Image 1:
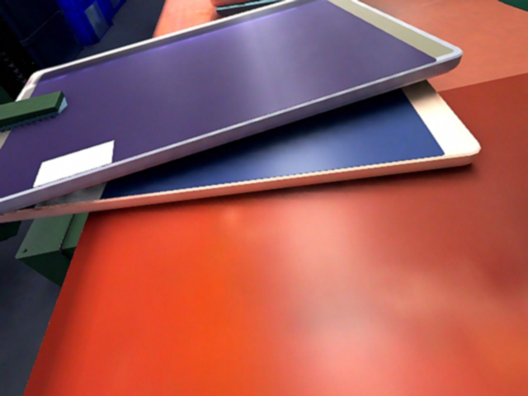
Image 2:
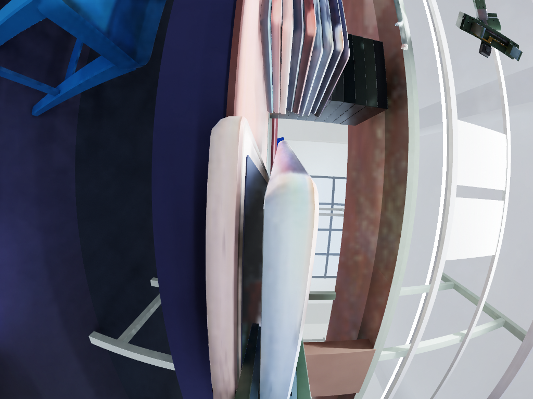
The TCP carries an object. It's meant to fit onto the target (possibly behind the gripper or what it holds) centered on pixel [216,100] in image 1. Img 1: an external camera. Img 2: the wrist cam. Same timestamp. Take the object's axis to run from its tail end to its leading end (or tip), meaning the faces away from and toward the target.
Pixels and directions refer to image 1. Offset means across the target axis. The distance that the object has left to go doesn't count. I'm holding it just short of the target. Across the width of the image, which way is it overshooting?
To the left.
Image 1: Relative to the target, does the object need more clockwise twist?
Yes.
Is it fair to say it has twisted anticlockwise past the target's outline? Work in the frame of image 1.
Yes
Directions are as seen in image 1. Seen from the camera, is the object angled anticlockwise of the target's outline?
Yes
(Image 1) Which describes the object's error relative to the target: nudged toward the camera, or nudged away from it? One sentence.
It's nudged away from the camera.
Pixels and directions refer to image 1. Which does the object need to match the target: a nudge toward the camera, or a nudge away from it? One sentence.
It needs a nudge toward the camera.
